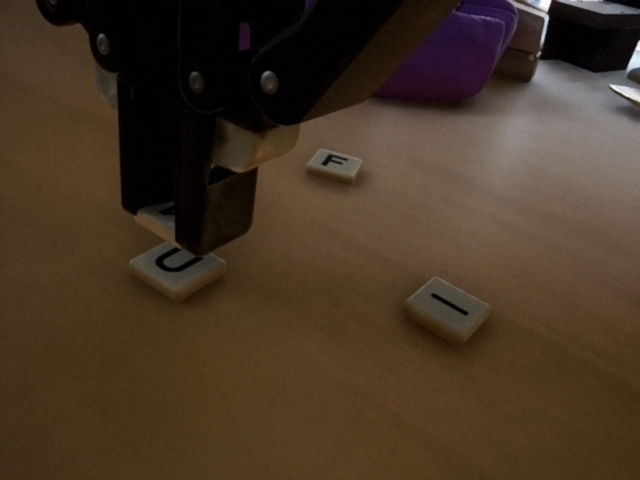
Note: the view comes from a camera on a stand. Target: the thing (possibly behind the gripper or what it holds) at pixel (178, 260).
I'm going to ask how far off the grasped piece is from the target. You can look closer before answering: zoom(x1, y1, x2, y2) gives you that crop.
zoom(60, 170, 240, 350)
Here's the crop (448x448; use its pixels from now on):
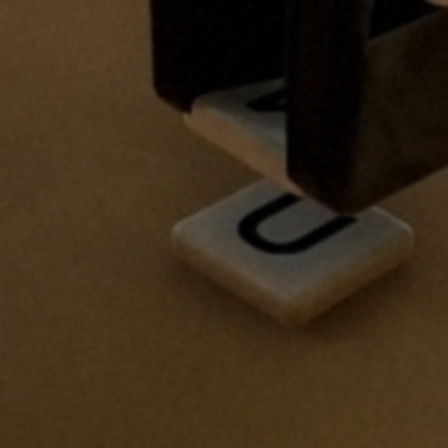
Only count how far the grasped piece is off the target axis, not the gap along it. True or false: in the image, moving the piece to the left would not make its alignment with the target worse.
True
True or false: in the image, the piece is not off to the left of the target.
True
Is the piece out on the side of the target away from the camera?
Yes
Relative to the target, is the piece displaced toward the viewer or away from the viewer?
Away from the viewer
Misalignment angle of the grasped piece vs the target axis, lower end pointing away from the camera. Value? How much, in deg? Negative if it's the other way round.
-7
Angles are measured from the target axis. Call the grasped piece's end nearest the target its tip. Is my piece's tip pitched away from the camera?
No.
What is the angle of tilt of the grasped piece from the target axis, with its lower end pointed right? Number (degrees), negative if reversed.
-9
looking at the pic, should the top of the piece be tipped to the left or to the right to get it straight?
left
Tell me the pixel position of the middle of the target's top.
(295, 225)
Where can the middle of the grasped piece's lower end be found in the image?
(304, 146)
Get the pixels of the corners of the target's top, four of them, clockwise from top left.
(165, 223), (296, 157), (420, 227), (294, 303)
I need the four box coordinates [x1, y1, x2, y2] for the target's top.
[165, 157, 420, 303]
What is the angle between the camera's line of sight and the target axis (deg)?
54
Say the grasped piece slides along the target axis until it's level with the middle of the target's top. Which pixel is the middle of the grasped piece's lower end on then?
(302, 207)
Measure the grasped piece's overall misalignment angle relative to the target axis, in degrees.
11
